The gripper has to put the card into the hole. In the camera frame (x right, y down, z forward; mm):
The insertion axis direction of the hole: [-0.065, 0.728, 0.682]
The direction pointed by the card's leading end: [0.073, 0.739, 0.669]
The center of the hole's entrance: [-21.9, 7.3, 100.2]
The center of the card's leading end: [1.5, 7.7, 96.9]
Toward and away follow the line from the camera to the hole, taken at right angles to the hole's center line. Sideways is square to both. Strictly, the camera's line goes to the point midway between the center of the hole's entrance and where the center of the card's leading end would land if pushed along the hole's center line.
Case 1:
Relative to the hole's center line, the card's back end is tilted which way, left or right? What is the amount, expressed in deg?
Left, 8°
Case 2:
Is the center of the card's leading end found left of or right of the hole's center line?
Right
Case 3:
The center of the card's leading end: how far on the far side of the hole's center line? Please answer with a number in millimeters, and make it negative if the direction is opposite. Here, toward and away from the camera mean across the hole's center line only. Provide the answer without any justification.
-4.5
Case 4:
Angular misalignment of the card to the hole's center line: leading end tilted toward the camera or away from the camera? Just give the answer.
Toward
